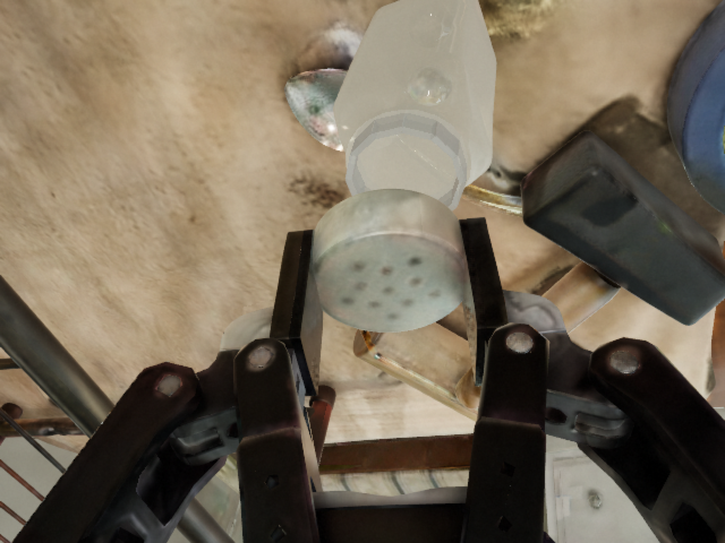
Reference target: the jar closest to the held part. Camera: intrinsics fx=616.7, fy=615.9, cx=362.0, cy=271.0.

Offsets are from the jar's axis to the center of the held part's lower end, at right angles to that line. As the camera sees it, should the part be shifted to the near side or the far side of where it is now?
the near side
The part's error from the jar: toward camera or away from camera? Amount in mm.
Away from camera, 4 mm.
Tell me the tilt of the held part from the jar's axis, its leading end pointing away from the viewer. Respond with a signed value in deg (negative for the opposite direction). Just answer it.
-4
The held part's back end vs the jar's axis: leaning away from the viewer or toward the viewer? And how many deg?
Away, 4 deg
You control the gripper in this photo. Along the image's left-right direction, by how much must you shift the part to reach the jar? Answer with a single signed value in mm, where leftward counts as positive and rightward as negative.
-1 mm
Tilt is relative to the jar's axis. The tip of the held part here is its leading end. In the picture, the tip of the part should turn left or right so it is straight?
right
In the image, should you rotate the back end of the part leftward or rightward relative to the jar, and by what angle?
Leftward, 10°
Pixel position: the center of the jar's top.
(404,181)
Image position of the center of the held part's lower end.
(387,243)
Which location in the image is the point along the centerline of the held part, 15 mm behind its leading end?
(389,285)
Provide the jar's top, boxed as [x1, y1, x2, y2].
[345, 127, 465, 228]
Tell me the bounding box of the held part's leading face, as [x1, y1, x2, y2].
[311, 186, 463, 292]
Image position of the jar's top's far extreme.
(394,227)
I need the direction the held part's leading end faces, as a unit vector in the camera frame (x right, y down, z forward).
[0.00, -0.74, 0.68]
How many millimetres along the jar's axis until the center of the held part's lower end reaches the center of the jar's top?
24 mm
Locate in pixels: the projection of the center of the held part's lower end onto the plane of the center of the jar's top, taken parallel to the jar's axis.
(398,192)
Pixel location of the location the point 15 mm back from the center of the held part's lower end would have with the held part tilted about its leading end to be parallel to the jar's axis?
(379,281)
